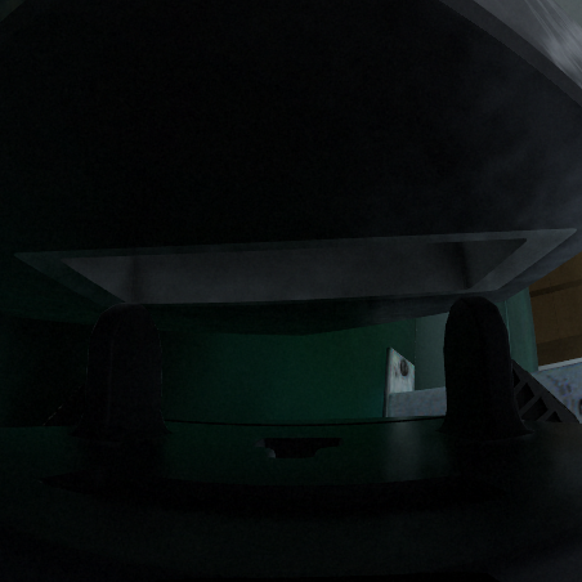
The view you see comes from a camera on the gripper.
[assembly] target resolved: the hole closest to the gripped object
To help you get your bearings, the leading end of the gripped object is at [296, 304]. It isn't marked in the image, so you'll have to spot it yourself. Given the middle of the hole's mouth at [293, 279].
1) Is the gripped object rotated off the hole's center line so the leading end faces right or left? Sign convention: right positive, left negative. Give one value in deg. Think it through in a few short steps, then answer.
Leading end at [296, 304]
20 mm back along its center line: [297, 426]
If it were straight, that would be at [301, 426]
The difference has a component of 3.5 px left
At about 6.35 px/mm, that's 3.5 / 6.35 = 0.6 mm
Its tail end leans asin(0.6 / 20) = 2° that way, so its leading end points right
So: 2

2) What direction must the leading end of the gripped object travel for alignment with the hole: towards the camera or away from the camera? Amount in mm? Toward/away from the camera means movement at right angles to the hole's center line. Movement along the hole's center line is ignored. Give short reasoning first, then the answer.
Leading end at [296, 304], hole at [293, 279]
Gap along the axis ≈ 3.4 mm
Pushed straight in, it lands at [295, 285]
Its miss has a component of 5.7 px away from the camera
Scale that way ≈ 1.71 px/mm
Offset = 5.7 / 1.71 = 3.3 mm
So: towards, 3.3 mm

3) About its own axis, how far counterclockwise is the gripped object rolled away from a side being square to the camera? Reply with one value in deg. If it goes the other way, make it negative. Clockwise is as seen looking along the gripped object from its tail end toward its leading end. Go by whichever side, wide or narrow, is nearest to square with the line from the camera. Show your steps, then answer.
Across its leading end, its midline runs from [122, 304] to [479, 296]
Square to the camera, that would run from [117, 301] to [474, 299]
So it's rolled about 4° counterclockwise
So: 4

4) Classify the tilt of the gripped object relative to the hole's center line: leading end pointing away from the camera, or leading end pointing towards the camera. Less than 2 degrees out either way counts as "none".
none

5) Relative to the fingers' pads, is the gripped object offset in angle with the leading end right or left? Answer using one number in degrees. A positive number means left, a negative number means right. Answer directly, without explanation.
0

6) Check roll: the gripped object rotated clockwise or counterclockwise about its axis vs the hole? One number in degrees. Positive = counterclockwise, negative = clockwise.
1

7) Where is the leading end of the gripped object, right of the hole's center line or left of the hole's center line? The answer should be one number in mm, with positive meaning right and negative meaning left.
0.3

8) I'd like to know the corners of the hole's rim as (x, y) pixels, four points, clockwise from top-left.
[57, 258], [530, 237], [469, 289], [128, 303]

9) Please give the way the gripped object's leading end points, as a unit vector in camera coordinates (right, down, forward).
[-0.02, -0.93, 0.37]

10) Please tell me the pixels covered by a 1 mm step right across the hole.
6.2

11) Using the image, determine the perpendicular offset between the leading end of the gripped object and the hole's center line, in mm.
3.4 mm
